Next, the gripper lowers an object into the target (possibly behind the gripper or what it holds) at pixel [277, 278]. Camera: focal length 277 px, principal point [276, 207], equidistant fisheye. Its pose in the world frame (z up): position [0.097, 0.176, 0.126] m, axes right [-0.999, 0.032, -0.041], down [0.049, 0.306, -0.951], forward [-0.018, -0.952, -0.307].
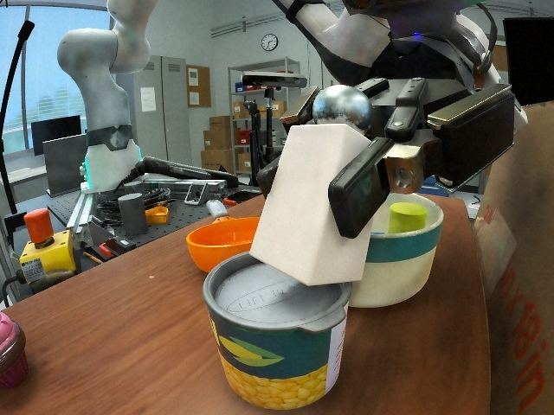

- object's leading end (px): [305, 269]
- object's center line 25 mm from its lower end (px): [320, 210]
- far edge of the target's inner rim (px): [278, 249]
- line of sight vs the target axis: 57.3°
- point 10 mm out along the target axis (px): [276, 259]
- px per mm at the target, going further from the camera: 1.2
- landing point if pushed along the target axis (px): [305, 285]

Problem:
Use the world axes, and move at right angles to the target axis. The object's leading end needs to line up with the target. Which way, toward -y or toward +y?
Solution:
-y

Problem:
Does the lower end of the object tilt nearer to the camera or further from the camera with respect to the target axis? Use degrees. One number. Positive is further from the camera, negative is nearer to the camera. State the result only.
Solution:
-16.3

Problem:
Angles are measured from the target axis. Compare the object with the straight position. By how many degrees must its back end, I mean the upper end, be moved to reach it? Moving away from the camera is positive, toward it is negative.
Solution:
-16.3°

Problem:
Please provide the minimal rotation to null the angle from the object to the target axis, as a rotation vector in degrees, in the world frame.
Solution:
[-15, 17, 0]

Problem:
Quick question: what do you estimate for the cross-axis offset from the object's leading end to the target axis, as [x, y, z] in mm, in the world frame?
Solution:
[11.8, -6.6, 0.0]

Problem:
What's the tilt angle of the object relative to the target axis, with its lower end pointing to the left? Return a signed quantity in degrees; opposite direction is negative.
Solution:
15.4

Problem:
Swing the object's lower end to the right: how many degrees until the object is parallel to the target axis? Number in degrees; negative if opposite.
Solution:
15.4

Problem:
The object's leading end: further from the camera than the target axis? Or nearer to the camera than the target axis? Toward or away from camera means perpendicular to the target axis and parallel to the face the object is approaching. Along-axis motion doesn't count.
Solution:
nearer

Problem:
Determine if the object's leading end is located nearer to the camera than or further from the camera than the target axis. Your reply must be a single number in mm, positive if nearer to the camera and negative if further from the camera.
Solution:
5.8

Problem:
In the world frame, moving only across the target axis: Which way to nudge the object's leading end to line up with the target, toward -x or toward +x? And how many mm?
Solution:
+x, 11.8 mm

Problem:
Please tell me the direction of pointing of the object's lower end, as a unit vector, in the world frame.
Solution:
[0.28, 0.25, -0.93]
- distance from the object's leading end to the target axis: 13.5 mm
